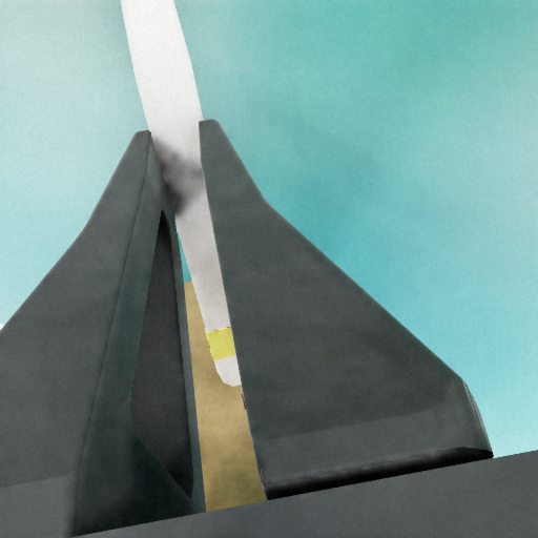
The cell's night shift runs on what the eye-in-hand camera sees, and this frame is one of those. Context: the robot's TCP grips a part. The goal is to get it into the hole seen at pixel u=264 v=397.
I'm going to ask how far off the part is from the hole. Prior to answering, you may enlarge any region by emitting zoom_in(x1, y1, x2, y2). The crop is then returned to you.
zoom_in(170, 270, 330, 430)
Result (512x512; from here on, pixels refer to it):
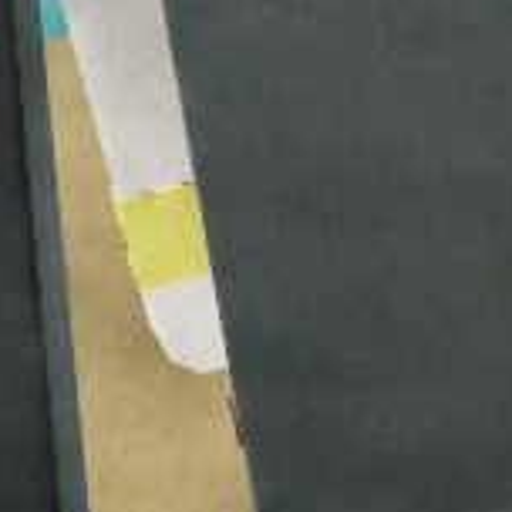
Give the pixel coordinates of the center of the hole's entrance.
(301, 408)
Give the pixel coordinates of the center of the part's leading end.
(215, 359)
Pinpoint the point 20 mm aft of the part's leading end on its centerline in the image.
(166, 165)
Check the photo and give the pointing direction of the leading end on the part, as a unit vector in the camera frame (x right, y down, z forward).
[0.14, 0.79, 0.60]
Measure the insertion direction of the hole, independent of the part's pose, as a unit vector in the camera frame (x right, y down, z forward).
[0.15, 0.75, 0.65]
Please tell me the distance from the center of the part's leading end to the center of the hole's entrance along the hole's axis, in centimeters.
0.18
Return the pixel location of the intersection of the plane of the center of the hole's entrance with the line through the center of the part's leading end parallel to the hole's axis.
(219, 374)
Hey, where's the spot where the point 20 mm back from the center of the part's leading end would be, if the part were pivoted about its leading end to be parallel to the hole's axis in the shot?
(164, 178)
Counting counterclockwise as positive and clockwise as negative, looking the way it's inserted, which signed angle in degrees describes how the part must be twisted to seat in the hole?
-6°
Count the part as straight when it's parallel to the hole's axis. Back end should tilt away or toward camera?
toward
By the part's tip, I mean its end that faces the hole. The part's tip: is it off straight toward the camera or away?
Toward, by 3°.
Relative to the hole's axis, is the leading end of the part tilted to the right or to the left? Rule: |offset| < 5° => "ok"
ok
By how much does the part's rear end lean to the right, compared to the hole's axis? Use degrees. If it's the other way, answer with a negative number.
1
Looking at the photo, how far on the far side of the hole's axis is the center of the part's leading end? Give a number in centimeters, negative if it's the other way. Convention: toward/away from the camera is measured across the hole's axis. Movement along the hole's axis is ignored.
0.53
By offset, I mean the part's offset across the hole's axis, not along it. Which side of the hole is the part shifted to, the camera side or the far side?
The far side, 5.3 mm.
